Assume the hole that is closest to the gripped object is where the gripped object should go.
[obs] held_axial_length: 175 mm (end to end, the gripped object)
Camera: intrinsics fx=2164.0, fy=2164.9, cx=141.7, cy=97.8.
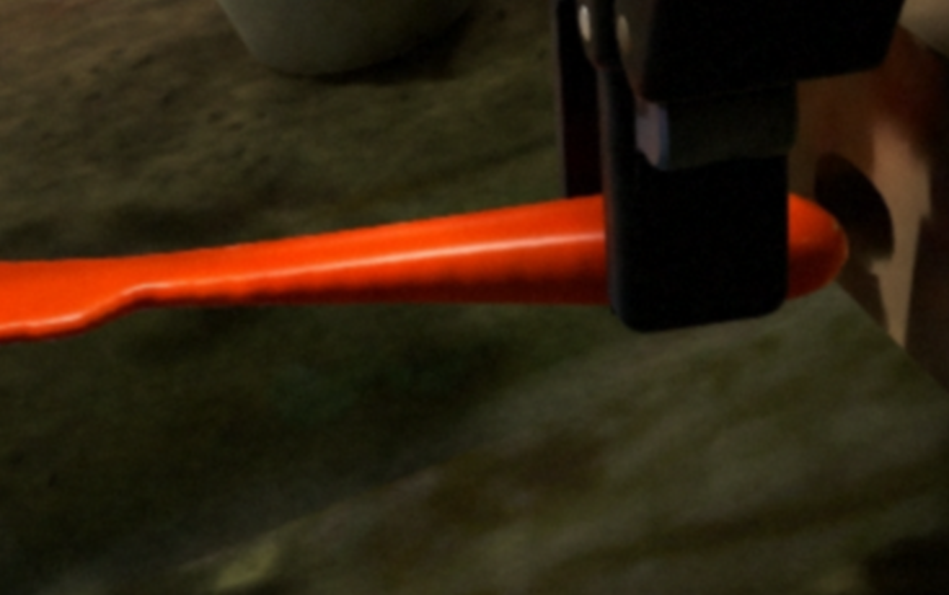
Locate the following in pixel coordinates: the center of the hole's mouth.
[852, 211]
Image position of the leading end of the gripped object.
[843, 239]
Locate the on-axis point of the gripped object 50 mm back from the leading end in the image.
[476, 260]
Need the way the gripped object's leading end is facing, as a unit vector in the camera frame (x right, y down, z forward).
[1.00, -0.05, 0.08]
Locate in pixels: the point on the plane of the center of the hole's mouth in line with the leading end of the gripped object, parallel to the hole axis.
[856, 237]
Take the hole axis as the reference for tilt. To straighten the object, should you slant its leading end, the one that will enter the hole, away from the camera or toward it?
away
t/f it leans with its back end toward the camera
false
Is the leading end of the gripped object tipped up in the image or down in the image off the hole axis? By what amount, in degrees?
down, 4 deg
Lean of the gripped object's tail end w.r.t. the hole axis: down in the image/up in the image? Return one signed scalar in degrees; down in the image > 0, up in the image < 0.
-4
